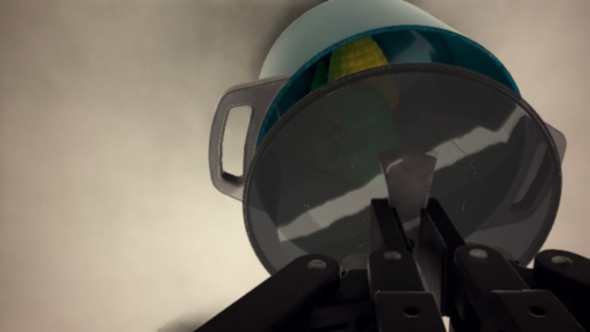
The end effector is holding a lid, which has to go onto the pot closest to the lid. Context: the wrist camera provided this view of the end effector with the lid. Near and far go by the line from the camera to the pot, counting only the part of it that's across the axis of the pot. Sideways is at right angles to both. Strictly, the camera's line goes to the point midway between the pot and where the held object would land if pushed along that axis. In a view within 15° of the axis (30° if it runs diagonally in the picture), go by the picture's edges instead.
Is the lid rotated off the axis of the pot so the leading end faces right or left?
Right

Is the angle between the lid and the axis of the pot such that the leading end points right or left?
Right

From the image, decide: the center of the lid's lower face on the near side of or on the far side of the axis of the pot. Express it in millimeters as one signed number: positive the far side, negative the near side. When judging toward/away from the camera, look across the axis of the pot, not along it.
1.0

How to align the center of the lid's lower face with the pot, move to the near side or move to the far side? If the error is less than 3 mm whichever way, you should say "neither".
neither
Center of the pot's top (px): (392, 164)
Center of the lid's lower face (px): (397, 210)
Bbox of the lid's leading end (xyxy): [243, 60, 558, 317]
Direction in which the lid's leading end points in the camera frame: [0.02, -0.52, 0.86]
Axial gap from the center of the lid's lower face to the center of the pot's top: 27.4 mm
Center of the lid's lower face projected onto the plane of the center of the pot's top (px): (380, 172)
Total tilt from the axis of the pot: 6 degrees
